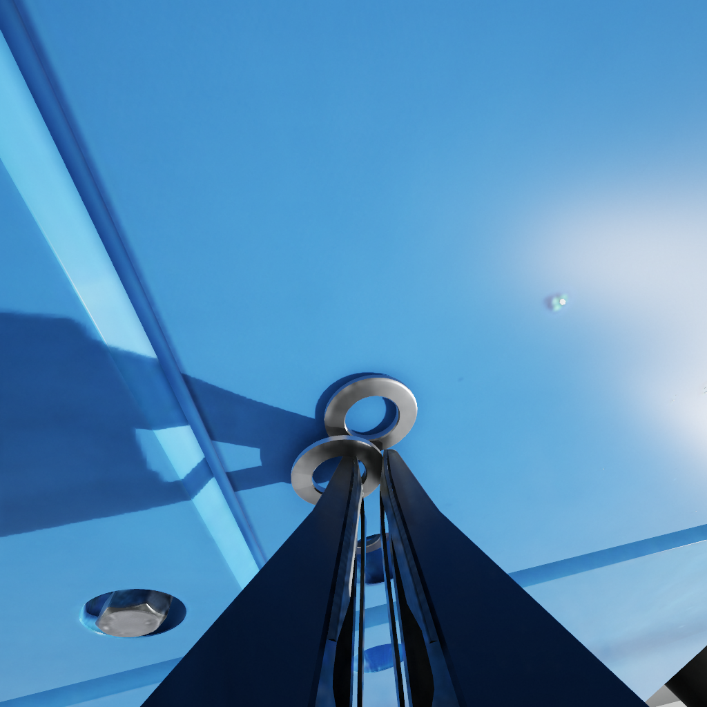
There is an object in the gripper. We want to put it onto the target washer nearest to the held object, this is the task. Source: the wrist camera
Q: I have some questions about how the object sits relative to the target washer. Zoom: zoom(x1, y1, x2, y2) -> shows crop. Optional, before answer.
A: zoom(140, 270, 450, 580)
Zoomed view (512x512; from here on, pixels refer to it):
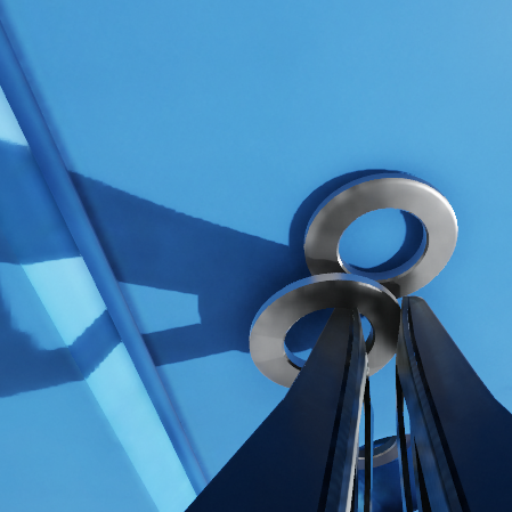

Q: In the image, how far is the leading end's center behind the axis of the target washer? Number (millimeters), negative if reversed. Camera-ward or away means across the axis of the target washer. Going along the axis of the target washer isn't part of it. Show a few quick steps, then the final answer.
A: Leading end at (327, 330), target washer at (383, 247)
Gap along the axis ≈ 3.6 mm
Pushed straight on, it lands at (325, 316)
Its miss has a component of 53.8 px away from the viewer
Scale that way ≈ 3.78 px/mm
Offset = 53.8 / 3.78 = 14.2 mm
So: 14.2

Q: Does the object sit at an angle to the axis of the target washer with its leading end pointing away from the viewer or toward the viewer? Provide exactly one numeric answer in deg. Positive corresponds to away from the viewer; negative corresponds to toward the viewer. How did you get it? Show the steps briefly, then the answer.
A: Leading end at (327, 330)
10 mm back along its center line: (334, 375)
If it were straight, that would be at (333, 375)
The difference has a component of 0.1 px away from the viewer
At about 3.71 px/mm, that's 0.1 / 3.71 = 0.0 mm
Its back end leans asin(0.0 / 10) = 0° that way
So: 0

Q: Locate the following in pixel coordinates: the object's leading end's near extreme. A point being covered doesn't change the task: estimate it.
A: (312, 274)

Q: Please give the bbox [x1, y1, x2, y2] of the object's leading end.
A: [249, 271, 401, 382]

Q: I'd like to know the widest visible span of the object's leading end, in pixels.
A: 154

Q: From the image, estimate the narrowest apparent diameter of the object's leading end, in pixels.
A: 108

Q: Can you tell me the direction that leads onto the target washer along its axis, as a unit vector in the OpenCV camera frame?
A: [-0.16, -0.45, 0.88]

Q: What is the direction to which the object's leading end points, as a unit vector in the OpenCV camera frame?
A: [-0.16, -0.45, 0.88]
